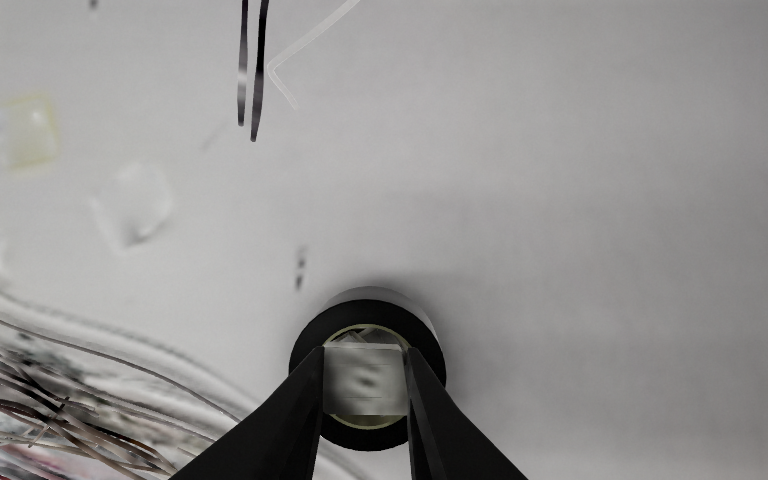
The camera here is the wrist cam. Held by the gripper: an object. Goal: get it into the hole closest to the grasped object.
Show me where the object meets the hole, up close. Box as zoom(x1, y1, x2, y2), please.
zoom(240, 250, 470, 480)
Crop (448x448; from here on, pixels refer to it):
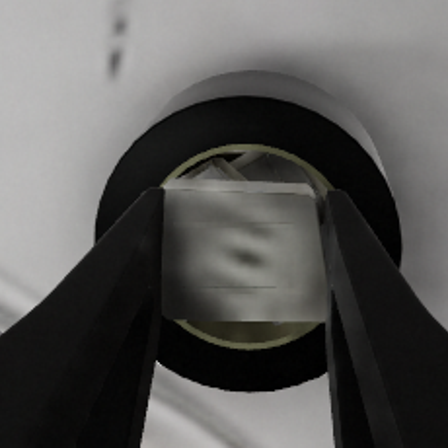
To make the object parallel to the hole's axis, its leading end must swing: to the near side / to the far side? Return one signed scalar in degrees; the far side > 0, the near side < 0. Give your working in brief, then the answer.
Leading end at (246, 239)
10 mm back along its center line: (244, 257)
If it were straight, that would be at (241, 271)
The difference has a component of 12.7 px to the near side
At about 6.03 px/mm, that's 12.7 / 6.03 = 2.1 mm
Its back end leans asin(2.1 / 10) = 12° that way, so its leading end points to the far side
So: -12
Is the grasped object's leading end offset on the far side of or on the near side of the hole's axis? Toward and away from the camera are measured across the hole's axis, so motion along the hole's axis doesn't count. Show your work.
Leading end at (246, 239), hole at (246, 248)
Gap along the axis ≈ 5.1 mm
Pushed straight in, it lands at (249, 225)
Its miss has a component of 23.5 px to the near side
Scale that way ≈ 5.22 px/mm
Offset = 23.5 / 5.22 = 4.5 mm
So: Near side
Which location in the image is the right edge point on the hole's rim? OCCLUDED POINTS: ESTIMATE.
(347, 265)
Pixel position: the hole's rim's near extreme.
(262, 151)
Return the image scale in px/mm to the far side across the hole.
5.2
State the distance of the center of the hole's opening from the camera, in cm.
12.2 cm
